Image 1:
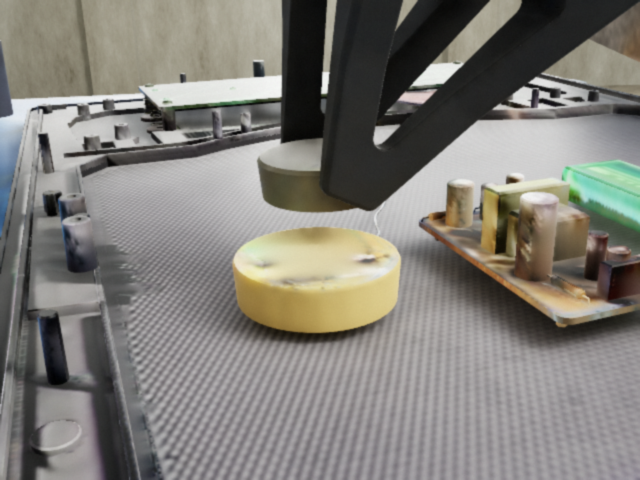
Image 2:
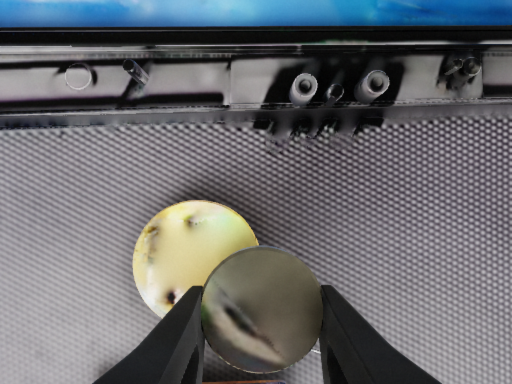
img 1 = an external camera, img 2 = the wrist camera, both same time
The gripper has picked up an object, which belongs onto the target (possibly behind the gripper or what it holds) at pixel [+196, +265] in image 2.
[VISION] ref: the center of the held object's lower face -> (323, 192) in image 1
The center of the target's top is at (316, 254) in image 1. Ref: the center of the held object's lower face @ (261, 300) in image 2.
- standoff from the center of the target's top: 8.6 mm
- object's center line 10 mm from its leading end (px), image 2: (261, 311)
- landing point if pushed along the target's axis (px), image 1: (324, 223)
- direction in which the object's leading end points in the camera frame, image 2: [0.00, 0.00, 1.00]
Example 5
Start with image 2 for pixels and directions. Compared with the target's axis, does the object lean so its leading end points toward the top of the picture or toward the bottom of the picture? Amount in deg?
1.3° down
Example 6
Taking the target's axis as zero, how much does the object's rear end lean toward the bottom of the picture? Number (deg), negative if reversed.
-1.3
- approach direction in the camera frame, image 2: [-0.01, -0.03, 1.00]
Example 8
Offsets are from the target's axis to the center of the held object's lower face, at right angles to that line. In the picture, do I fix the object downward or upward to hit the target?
Fix it upward in the picture.
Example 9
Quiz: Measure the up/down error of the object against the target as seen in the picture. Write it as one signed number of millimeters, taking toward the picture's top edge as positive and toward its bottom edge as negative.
-8.2 mm
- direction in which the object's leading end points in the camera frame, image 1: [0.04, 0.93, 0.37]
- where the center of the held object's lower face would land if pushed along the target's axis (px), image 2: (260, 292)
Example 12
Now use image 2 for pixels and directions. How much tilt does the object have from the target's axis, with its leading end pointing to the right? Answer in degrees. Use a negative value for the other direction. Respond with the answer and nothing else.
0.2
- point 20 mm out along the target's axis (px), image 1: (314, 171)
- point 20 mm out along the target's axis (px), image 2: (185, 281)
